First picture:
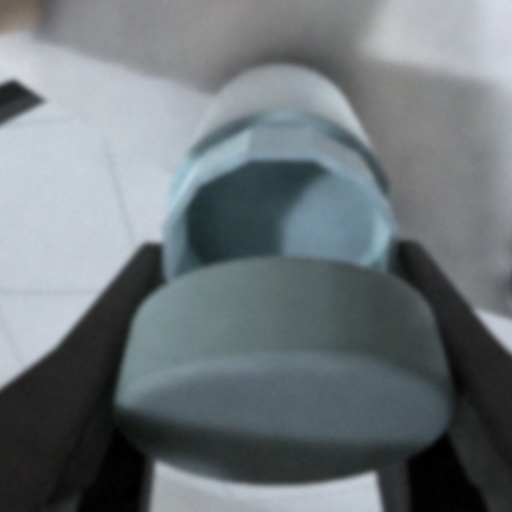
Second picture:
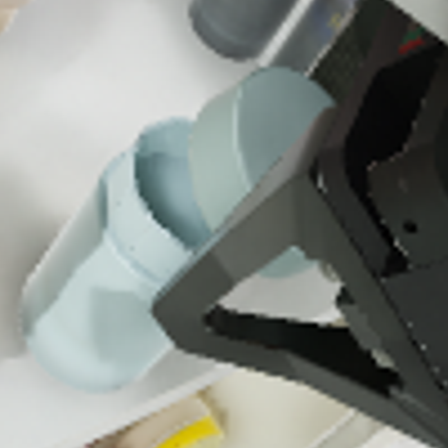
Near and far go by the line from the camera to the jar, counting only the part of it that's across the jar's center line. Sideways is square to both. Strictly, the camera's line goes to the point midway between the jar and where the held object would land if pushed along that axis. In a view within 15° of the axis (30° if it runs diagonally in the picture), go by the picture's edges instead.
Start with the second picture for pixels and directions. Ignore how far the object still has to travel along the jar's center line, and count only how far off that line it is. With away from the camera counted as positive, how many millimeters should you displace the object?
-1.9 mm
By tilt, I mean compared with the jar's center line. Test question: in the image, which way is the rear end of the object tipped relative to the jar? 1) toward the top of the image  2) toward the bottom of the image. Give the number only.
2
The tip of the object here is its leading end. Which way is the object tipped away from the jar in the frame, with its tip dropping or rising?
rising
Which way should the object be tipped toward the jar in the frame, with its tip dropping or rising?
dropping
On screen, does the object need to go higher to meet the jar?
Yes
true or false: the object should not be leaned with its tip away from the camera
false
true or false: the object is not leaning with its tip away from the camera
true
